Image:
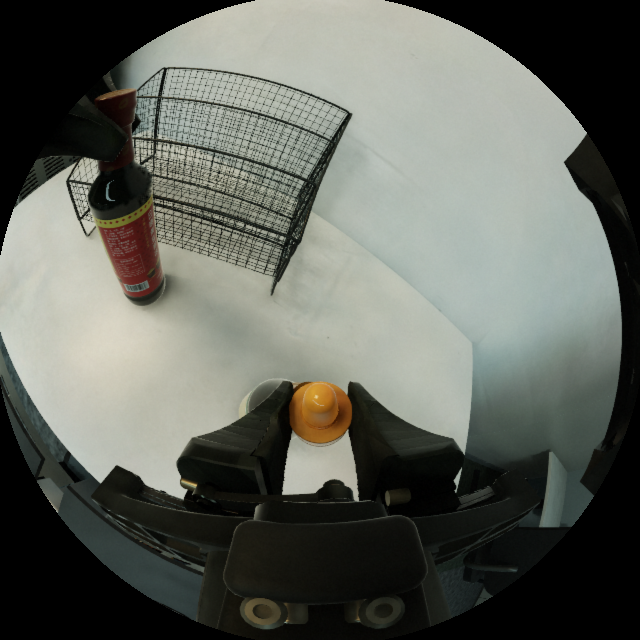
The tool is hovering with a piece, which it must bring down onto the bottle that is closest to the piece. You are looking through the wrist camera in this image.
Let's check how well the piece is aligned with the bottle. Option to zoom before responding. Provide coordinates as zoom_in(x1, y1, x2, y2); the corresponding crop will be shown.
zoom_in(220, 300, 420, 500)
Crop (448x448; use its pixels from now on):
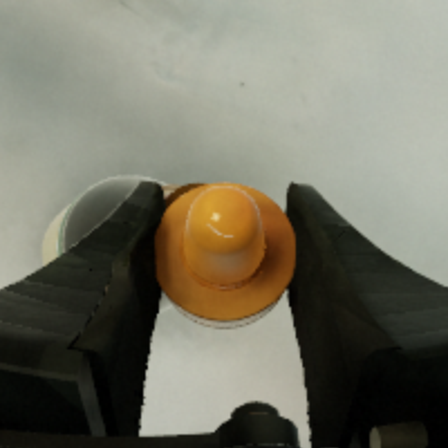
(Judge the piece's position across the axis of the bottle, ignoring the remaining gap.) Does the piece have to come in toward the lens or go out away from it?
out
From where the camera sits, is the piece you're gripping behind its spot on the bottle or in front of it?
In front
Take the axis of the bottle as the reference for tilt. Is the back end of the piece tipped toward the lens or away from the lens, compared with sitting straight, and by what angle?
Toward the lens, 23°
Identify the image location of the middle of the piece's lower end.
[224, 265]
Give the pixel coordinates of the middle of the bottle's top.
[202, 229]
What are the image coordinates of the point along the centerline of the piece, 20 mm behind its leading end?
[224, 248]
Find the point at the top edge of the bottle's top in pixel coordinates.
[193, 182]
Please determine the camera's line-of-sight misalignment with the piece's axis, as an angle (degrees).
10 degrees
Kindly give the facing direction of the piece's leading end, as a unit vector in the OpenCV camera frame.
[0.00, 0.58, 0.82]
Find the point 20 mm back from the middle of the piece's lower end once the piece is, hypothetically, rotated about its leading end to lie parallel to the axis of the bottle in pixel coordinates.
[266, 260]
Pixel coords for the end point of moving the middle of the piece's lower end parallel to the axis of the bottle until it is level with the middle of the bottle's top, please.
[205, 267]
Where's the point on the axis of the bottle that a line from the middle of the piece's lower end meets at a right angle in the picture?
[221, 224]
